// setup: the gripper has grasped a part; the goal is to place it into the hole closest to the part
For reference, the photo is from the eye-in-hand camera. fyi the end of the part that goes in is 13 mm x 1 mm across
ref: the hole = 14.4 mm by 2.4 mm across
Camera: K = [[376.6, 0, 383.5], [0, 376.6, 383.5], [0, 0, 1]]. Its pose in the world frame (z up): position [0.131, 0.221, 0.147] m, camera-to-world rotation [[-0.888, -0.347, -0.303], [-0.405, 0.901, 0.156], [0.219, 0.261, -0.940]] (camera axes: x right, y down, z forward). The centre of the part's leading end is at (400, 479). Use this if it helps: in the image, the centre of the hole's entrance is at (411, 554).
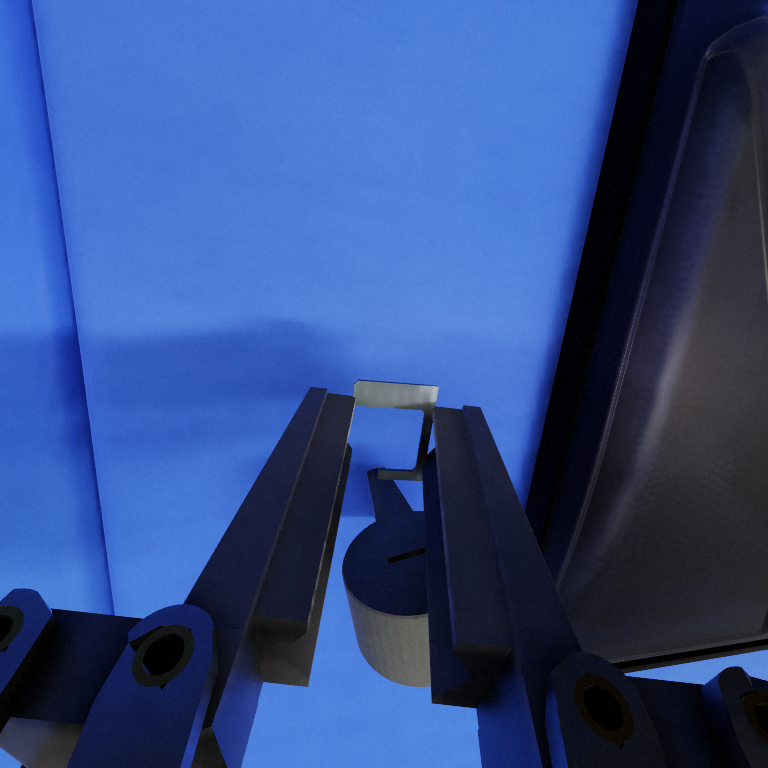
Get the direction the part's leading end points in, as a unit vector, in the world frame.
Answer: [-0.32, 0.94, -0.09]

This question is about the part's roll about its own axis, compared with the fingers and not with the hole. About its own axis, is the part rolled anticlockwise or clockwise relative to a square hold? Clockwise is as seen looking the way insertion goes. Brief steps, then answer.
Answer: Across its leading end, its midline runs from (377, 478) to (422, 480)
Square in the fingers, that would run from (377, 476) to (422, 481)
So it's rolled about 7° anticlockwise
Answer: anticlockwise

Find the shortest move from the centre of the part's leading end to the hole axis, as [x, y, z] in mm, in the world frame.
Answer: [0.4, 0.2, 1.5]

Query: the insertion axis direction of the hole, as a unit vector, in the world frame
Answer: [-0.55, 0.84, 0.00]

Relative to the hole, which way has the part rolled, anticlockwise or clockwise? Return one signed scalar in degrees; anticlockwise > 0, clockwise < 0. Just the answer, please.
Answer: -7

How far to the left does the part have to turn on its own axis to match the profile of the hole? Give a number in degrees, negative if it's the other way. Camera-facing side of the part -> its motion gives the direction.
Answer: -7

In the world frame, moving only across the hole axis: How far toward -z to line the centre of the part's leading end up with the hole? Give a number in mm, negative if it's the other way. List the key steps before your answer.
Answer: Move to the right ≈ -0.2 mm, along [-0.82, -0.54, 0.18]
Move away from the viewer ≈ -1.6 mm, along [-0.15, -0.10, -0.98]
z: -0.2 × 0.18 + -1.6 × -0.98 = 1.5 mm
Answer: -1.5

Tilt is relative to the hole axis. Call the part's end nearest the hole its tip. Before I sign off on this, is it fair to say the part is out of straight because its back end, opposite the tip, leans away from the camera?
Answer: No

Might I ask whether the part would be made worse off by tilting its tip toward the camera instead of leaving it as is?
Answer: No

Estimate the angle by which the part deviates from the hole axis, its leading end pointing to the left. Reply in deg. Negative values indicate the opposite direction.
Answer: 15

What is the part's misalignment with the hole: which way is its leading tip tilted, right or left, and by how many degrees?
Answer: Left, 15 degrees

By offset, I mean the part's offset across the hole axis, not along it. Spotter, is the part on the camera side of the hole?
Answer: No

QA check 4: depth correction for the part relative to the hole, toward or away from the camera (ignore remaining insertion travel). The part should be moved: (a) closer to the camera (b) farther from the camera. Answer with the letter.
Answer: a
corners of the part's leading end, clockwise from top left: (377, 477), (421, 479), (422, 481), (377, 479)
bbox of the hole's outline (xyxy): [387, 545, 434, 563]
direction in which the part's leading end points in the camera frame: [-0.11, 0.94, 0.33]
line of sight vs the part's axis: 57°
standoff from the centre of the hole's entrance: 25.1 mm
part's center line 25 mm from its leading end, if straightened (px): (387, 397)
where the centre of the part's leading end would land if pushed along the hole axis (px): (411, 550)
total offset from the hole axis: 1.6 mm
